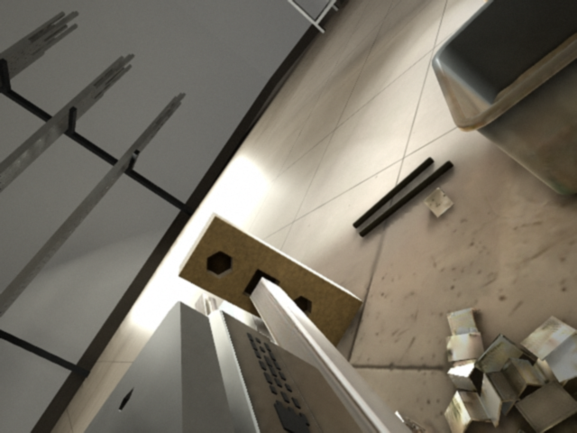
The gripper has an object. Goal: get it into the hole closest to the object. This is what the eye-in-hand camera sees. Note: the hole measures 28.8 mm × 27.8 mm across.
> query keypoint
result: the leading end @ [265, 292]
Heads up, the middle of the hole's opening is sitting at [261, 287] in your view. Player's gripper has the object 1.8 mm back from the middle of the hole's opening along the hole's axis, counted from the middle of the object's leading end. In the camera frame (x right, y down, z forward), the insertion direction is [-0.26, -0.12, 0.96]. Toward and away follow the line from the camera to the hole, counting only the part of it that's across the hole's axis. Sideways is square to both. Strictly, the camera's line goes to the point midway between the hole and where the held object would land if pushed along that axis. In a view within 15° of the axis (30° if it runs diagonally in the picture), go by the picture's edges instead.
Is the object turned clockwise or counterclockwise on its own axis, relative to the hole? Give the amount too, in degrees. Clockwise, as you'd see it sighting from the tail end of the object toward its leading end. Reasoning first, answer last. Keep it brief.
Across its leading end, its midline runs from [258, 302] to [271, 282]
Matched to the hole, that would run from [259, 302] to [271, 282]
So it's rolled about 1° clockwise
Final answer: clockwise, 1°
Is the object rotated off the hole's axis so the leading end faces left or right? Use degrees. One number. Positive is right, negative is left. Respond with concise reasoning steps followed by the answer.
Leading end at [265, 292]
50 mm back along its center line: [277, 309]
If it were straight, that would be at [276, 311]
The difference has a component of 1.8 px right
At about 1.17 px/mm, that's 1.8 / 1.17 = 1.5 mm
Its tail end leans asin(1.5 / 50) = 2° that way, so its leading end points left
Final answer: -2
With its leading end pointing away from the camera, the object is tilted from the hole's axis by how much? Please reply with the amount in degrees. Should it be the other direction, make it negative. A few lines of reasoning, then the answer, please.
If it were straight, the object would be seen about 22° from end-on
It's seen about 21° from end-on
Its tail end leans 22 - 21 = 1° toward the camera, so its leading end points away from the camera
Final answer: 1
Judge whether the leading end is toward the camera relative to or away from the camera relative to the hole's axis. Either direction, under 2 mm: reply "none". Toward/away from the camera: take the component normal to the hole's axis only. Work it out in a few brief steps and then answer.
Leading end at [265, 292], hole at [261, 287]
Gap along the axis ≈ 1.8 mm
Pushed straight in, it lands at [264, 291]
Its miss has a component of 5.4 px away from the camera
Scale that way ≈ 0.94 px/mm
Offset = 5.4 / 0.94 = 5.7 mm
Final answer: away
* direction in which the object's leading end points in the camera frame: [-0.27, -0.09, 0.96]
